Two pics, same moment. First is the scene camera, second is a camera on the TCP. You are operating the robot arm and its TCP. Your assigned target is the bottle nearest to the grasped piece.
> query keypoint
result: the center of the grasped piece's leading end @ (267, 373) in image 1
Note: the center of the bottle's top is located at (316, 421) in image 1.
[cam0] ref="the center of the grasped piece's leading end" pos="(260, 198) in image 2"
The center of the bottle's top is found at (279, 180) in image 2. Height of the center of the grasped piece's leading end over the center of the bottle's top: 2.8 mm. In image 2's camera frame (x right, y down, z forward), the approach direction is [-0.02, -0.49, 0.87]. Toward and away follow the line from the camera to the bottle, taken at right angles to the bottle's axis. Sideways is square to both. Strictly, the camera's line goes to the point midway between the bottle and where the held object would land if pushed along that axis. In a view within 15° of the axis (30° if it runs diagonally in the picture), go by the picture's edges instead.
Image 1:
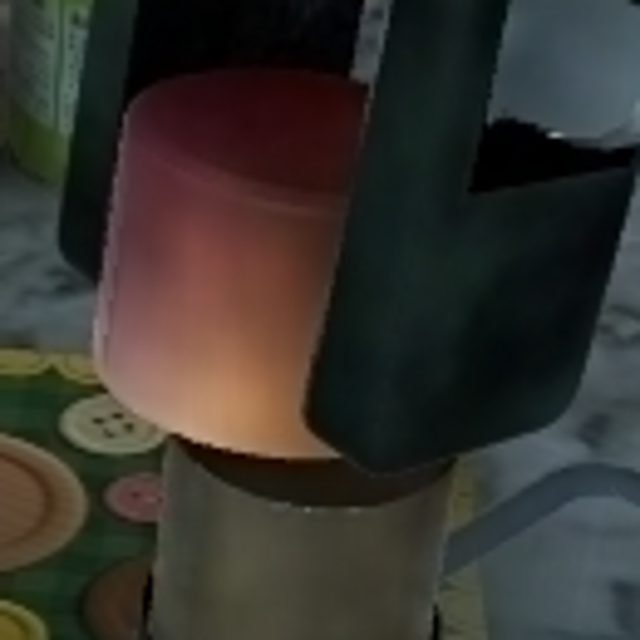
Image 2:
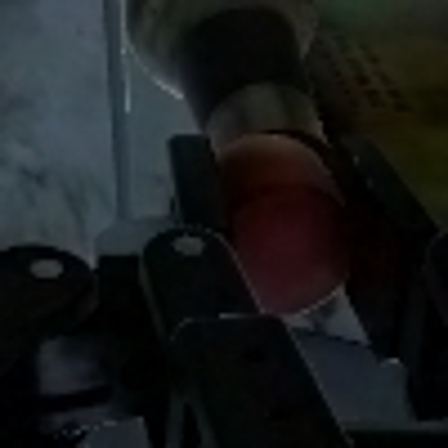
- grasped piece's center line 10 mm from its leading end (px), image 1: (288, 247)
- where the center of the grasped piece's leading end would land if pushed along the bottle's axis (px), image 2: (257, 189)
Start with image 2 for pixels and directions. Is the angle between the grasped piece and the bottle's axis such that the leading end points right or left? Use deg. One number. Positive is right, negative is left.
0
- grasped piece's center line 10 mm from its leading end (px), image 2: (269, 225)
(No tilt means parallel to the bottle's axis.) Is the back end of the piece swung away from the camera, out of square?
No
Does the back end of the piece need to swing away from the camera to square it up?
Yes
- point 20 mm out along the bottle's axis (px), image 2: (303, 246)
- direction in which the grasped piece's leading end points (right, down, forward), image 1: [-0.18, 0.91, 0.38]
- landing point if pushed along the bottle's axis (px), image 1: (263, 405)
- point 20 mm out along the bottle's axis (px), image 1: (349, 177)
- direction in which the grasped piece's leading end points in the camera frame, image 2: [0.01, -0.41, 0.91]
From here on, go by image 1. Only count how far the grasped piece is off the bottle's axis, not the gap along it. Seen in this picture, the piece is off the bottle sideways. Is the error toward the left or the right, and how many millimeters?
Toward the left, 4.0 mm
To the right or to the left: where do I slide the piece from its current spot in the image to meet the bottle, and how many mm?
To the right, 4.0 mm
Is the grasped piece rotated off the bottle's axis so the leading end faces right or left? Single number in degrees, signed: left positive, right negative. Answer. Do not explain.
2
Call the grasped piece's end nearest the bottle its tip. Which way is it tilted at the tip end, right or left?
left
